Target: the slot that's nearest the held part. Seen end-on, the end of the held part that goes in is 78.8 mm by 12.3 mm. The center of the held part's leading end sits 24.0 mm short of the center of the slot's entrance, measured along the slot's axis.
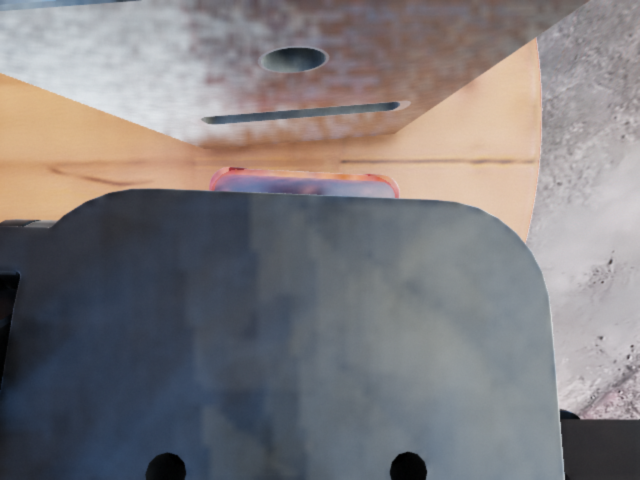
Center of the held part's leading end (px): [307, 170]
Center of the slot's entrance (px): [301, 113]
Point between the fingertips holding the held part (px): [295, 367]
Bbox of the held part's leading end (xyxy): [219, 165, 391, 175]
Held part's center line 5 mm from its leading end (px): [306, 183]
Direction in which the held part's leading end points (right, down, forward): [0.05, -0.99, -0.11]
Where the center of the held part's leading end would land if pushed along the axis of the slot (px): [302, 110]

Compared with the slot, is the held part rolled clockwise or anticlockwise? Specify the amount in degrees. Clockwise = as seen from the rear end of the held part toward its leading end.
Clockwise, 2°

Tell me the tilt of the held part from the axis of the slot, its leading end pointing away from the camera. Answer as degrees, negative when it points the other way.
2

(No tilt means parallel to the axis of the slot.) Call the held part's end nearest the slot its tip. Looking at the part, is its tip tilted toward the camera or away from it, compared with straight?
away

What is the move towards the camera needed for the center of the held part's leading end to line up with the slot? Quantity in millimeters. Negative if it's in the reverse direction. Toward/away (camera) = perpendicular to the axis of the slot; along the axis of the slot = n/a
-5

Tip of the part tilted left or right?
Right

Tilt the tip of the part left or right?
Left
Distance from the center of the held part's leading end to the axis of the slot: 5 mm
